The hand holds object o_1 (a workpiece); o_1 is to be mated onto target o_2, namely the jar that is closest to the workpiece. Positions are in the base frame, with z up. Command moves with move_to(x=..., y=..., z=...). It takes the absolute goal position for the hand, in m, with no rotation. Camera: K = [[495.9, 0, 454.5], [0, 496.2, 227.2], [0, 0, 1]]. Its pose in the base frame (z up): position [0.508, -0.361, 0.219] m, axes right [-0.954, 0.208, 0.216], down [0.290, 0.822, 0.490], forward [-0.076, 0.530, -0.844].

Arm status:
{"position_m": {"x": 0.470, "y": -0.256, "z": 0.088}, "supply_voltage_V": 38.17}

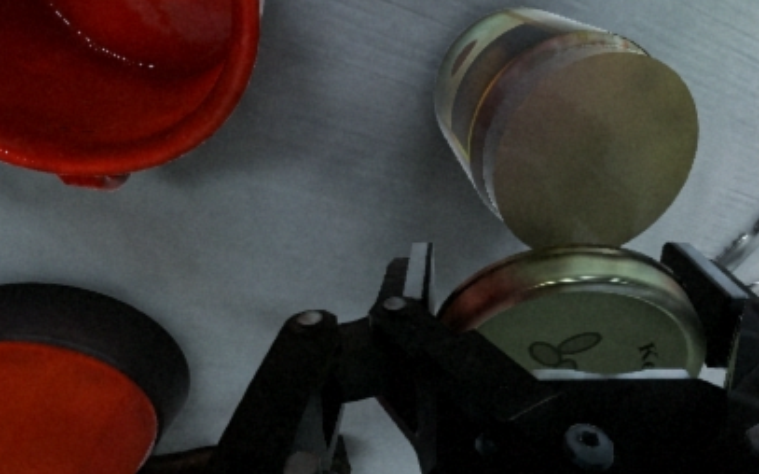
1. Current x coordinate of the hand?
0.470
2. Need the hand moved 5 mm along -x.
move_to(x=0.465, y=-0.256, z=0.088)
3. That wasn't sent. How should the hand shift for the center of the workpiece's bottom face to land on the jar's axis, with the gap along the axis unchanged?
move_to(x=0.441, y=-0.291, z=0.088)
